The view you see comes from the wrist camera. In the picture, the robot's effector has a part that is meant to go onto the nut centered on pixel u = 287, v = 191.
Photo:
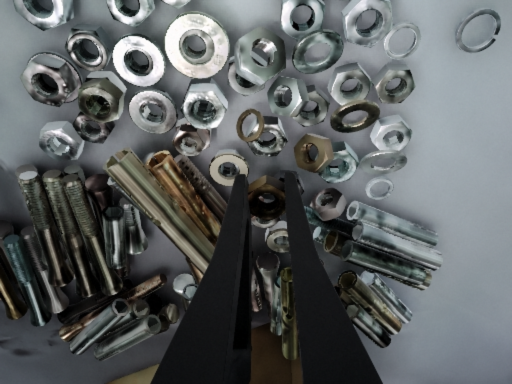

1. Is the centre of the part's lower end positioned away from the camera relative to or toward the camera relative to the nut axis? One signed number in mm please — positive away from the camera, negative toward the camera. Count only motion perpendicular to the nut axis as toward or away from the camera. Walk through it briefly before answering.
Leading end at (267, 193), nut at (287, 191)
Gap along the axis ≈ 8.7 mm
Pushed straight on, it lands at (267, 179)
Its miss has a component of 12.5 px toward the camera
Scale that way ≈ 1.9 px/mm
Offset = 12.5 / 1.9 = 6.6 mm
Final answer: -6.6
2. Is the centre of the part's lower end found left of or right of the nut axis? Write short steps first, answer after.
Leading end at (267, 193), nut at (287, 191)
Gap along the axis ≈ 8.7 mm
Pushed straight on, it lands at (267, 179)
Its miss has a component of 19.3 px left
Scale that way ≈ 2.45 px/mm
Offset = 19.3 / 2.45 = 7.9 mm
Final answer: left
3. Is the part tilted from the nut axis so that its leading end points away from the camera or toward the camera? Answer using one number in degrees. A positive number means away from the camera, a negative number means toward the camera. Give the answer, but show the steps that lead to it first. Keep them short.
Leading end at (267, 193)
10 mm back along its center line: (267, 207)
If it were straight, that would be at (267, 211)
The difference has a component of 3.0 px toward the camera
At about 2.03 px/mm, that's 3.0 / 2.03 = 1.5 mm
Its rear end leans asin(1.5 / 10) = 9° that way, so its leading end points away from the camera
Final answer: +9
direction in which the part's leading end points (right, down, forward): [0.03, -0.52, 0.85]
